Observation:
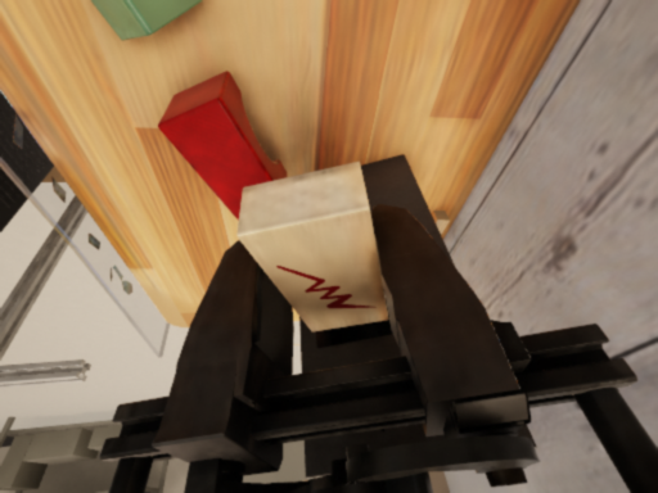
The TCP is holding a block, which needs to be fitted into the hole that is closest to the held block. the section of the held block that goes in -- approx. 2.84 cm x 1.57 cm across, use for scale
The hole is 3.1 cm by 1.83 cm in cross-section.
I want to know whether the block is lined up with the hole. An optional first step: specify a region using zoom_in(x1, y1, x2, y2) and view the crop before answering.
zoom_in(240, 100, 490, 350)
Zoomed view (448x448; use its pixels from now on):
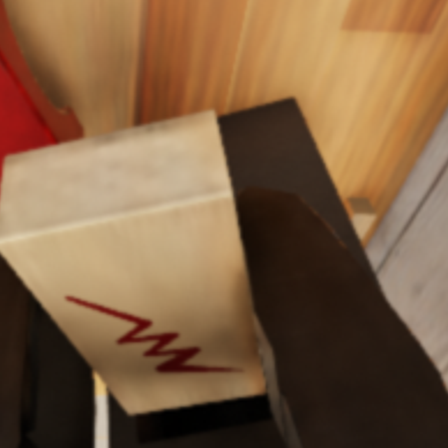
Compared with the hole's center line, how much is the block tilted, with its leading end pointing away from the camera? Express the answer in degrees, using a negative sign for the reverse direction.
4
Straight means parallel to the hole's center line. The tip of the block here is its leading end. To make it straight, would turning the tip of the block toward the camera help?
Yes
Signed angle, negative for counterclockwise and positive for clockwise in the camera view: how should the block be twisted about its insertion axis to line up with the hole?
-2°
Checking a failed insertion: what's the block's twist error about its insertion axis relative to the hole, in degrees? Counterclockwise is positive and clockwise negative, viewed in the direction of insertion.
-2°
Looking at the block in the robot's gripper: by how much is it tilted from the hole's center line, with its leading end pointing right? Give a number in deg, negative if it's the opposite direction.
0
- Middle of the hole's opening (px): (201, 392)
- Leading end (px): (192, 371)
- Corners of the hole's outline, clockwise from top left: (132, 369), (260, 343), (279, 417), (137, 444)
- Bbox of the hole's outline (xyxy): [132, 343, 279, 444]
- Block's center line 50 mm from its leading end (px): (133, 226)
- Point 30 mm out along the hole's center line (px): (171, 324)
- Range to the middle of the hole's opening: 12.4 cm
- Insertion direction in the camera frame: [0.24, 0.60, 0.76]
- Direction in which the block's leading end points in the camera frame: [0.21, 0.56, 0.80]
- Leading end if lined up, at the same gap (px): (192, 371)
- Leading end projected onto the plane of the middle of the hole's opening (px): (201, 392)
